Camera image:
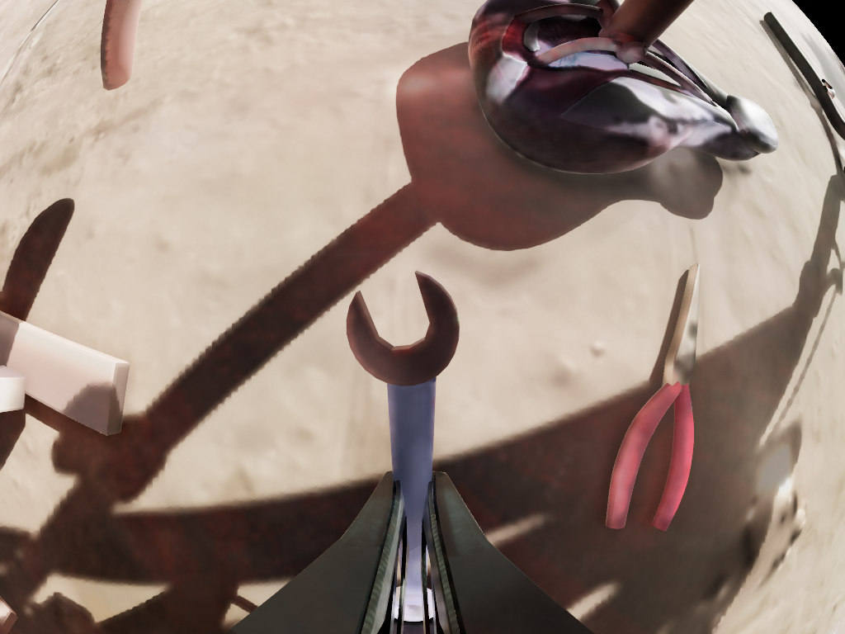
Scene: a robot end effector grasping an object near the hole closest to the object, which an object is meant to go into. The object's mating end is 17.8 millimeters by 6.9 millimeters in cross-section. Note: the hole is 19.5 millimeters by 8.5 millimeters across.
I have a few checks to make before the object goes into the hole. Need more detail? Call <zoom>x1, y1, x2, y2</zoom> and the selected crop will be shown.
<zoom>330, 494, 470, 634</zoom>
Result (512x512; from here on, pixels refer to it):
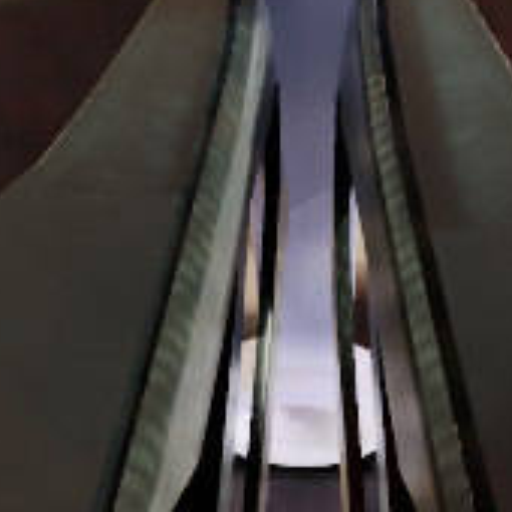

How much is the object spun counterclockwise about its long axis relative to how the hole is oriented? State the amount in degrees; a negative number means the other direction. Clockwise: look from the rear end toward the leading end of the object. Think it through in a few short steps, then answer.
Across its leading end, its midline runs from [254, 438] to [349, 440]
Matched to the hole, that would run from [254, 441] to [349, 438]
So it's rolled about 3° clockwise
Final answer: -3

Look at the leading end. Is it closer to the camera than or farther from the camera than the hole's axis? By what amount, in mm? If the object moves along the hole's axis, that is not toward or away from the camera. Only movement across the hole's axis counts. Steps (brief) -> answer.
Leading end at [302, 440], hole at [298, 437]
Gap along the axis ≈ 3.4 mm
Pushed straight in, it lands at [298, 453]
Its miss has a component of 14.8 px closer to the camera
Scale that way ≈ 8.0 px/mm
Offset = 14.8 / 8.0 = 1.8 mm
Final answer: closer, 1.8 mm
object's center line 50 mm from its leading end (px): [293, 167]
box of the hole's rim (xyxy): [204, 400, 394, 472]
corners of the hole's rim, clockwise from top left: [205, 400], [388, 405], [394, 472], [204, 468]
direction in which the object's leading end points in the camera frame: [0.00, 0.94, 0.34]
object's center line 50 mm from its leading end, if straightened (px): [371, 175]
